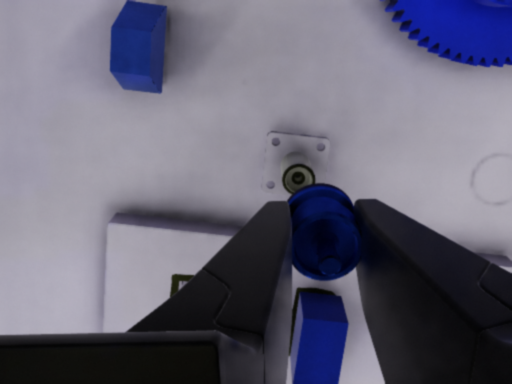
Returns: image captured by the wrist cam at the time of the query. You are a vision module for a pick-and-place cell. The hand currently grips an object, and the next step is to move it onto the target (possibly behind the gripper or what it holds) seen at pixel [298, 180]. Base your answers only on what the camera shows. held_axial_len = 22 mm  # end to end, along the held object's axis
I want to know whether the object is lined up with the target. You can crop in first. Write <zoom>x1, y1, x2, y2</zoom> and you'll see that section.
<zoom>250, 120, 410, 280</zoom>
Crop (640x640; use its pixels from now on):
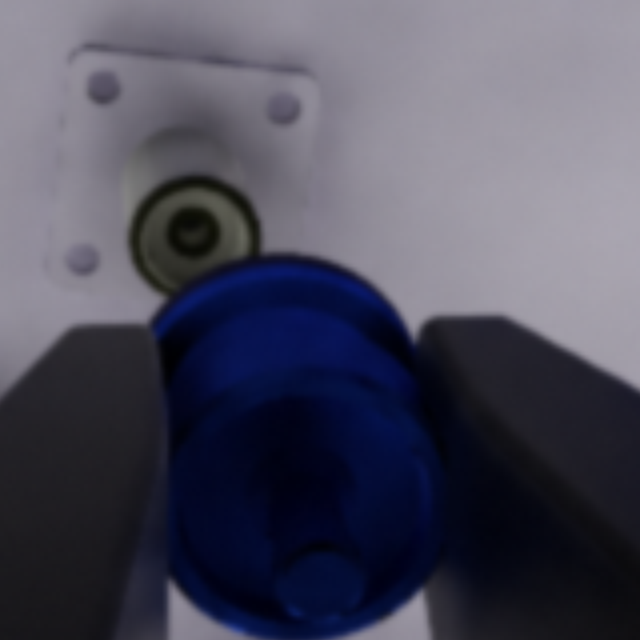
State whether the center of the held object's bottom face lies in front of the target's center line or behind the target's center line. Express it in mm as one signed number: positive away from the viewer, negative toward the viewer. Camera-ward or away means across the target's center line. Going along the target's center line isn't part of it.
0
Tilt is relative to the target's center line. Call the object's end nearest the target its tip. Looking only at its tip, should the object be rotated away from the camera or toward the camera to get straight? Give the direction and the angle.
Away from the camera, 3°
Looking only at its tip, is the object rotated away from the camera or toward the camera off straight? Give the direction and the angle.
Toward the camera, 3°
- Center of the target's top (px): (195, 242)
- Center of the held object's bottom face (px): (272, 383)
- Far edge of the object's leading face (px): (303, 511)
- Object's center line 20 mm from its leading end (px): (316, 560)
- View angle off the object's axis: 23°
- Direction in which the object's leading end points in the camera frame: [0.01, -0.33, 0.94]
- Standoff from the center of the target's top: 30 mm
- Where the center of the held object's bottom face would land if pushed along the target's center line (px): (229, 226)
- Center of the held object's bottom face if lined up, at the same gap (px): (230, 402)
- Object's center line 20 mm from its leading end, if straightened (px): (315, 539)
